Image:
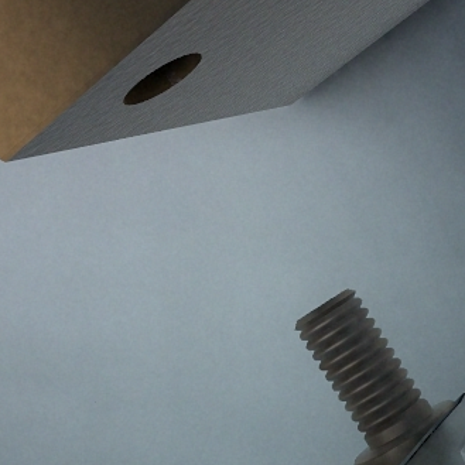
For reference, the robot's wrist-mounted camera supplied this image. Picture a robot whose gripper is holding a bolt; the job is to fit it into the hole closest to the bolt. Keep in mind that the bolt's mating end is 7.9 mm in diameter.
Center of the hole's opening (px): (162, 79)
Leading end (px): (321, 305)
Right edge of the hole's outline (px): (201, 55)
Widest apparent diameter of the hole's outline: 92 px
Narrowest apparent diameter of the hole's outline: 23 px
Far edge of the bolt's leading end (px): (321, 305)
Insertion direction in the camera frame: [-0.53, -0.85, 0.07]
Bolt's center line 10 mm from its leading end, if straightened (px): (370, 383)
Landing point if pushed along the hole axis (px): (172, 66)
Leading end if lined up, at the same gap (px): (308, 313)

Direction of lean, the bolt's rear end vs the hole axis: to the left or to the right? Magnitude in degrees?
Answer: 1° right

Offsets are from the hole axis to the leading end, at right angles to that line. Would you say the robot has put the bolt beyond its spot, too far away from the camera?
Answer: No

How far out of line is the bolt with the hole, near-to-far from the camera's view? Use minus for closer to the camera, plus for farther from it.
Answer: -2.5 mm
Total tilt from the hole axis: 1°
